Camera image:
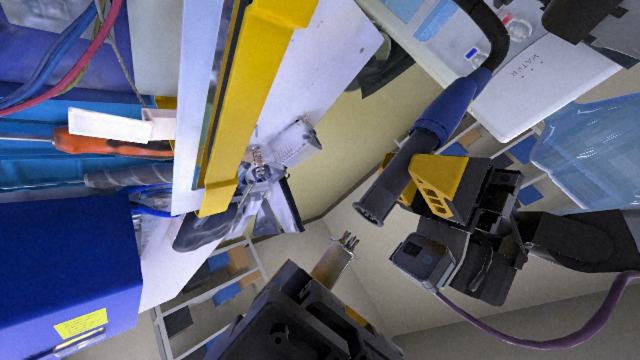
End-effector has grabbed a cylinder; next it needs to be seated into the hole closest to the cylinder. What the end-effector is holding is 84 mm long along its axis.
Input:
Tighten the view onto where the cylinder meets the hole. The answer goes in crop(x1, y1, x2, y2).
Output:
crop(290, 200, 400, 310)
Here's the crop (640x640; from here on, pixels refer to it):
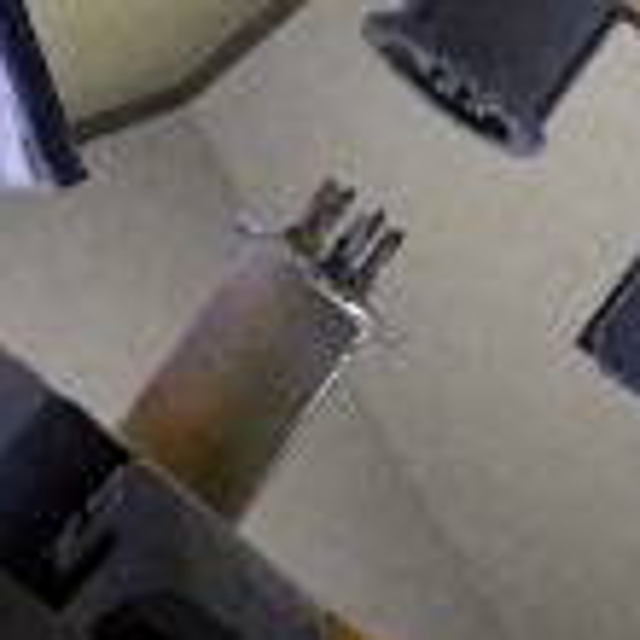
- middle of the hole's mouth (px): [445, 91]
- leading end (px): [367, 206]
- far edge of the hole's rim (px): [436, 104]
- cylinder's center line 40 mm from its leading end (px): [200, 441]
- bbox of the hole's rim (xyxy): [384, 42, 510, 141]
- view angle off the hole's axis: 78 degrees
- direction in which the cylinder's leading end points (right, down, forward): [0.62, -0.74, 0.27]
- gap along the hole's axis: 18.2 mm
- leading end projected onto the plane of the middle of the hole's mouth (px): [440, 109]
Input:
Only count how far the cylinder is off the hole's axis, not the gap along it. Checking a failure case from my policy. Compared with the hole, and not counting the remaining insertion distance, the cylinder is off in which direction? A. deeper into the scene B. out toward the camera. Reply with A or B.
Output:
A
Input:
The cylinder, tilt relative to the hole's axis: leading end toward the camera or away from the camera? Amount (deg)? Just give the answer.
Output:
away, 3 degrees
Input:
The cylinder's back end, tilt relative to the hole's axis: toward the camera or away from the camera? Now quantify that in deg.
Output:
toward, 3 degrees
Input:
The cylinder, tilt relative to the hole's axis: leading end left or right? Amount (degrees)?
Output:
left, 2 degrees
